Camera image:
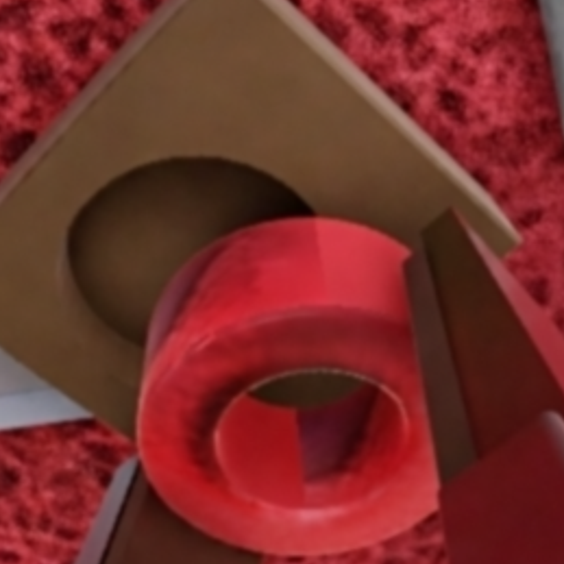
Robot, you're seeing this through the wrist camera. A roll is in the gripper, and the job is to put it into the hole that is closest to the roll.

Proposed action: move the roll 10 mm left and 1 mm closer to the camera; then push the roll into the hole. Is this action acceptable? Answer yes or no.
No. Swing the roll's back end 3° right and 4° closer to the camera, pivoting on its leading end. Then make that move, and slide it straight in.
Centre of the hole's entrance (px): (196, 287)
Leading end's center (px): (301, 346)
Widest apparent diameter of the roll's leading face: 303 px
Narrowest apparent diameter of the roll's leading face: 240 px
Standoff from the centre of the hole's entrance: 12 mm
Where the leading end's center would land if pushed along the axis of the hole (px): (290, 289)
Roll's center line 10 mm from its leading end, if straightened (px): (313, 404)
